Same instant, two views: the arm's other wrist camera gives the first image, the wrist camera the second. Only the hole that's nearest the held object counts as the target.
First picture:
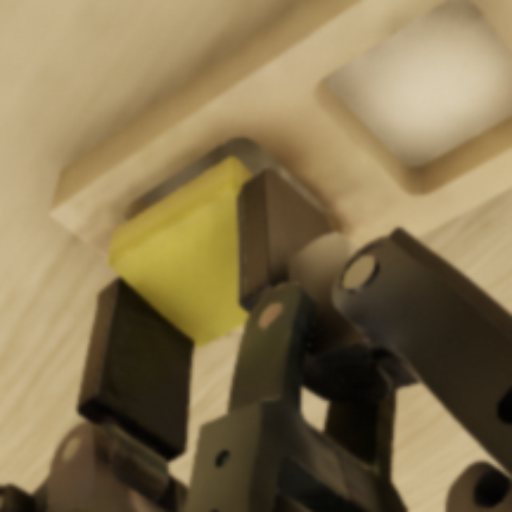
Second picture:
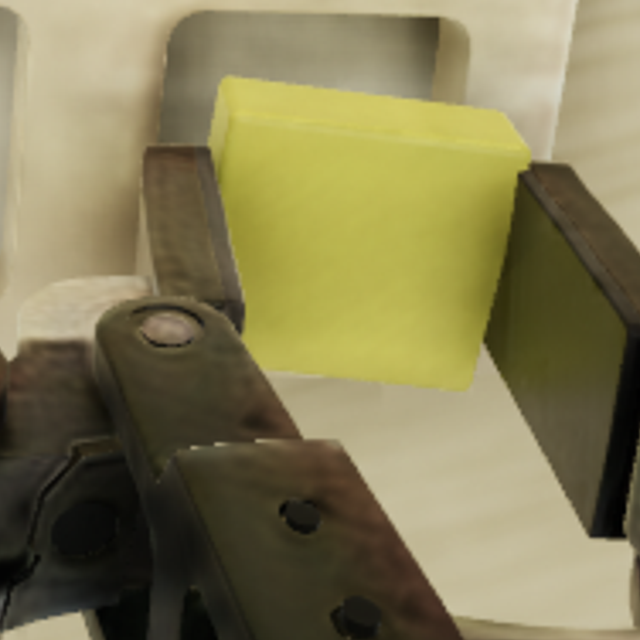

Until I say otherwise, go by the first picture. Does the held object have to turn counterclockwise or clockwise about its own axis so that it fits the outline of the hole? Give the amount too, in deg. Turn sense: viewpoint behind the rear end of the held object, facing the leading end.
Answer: 4 deg counterclockwise
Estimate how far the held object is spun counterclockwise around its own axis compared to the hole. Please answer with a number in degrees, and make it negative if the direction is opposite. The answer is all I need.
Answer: -4
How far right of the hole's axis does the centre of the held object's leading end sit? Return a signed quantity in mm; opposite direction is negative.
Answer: -3.8
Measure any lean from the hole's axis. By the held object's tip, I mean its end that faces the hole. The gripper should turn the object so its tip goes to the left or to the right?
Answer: So the tip goes to the right.
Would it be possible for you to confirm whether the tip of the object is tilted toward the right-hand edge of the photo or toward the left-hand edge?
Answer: It is tilted toward the left-hand edge.
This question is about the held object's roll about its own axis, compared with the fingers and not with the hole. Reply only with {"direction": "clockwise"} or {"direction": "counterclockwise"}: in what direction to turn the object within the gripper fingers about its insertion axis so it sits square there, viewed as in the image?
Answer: {"direction": "counterclockwise"}
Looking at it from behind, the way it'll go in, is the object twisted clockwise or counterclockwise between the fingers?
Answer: clockwise
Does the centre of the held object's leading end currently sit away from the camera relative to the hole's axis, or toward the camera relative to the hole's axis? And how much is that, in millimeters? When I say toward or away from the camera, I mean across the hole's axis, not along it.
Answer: 0.9 mm toward
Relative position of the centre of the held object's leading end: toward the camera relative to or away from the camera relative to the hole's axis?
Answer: toward
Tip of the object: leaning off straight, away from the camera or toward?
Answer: Away
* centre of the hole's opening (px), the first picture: [235, 224]
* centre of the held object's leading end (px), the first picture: [216, 239]
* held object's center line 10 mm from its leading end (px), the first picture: [214, 270]
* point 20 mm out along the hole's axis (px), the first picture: [229, 295]
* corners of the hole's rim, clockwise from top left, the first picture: [115, 213], [243, 130], [355, 235], [229, 303]
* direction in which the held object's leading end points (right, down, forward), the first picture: [0.02, -0.60, 0.80]
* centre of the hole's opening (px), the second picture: [307, 164]
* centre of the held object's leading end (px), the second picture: [336, 212]
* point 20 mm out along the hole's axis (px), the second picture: [364, 237]
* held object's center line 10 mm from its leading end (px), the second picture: [354, 255]
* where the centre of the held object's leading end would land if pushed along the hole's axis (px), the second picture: [321, 191]
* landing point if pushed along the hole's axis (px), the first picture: [218, 219]
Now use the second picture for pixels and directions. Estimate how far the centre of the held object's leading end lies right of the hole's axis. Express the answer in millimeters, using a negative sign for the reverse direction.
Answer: 1.8
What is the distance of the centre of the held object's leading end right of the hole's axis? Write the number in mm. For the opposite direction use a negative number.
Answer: 1.8
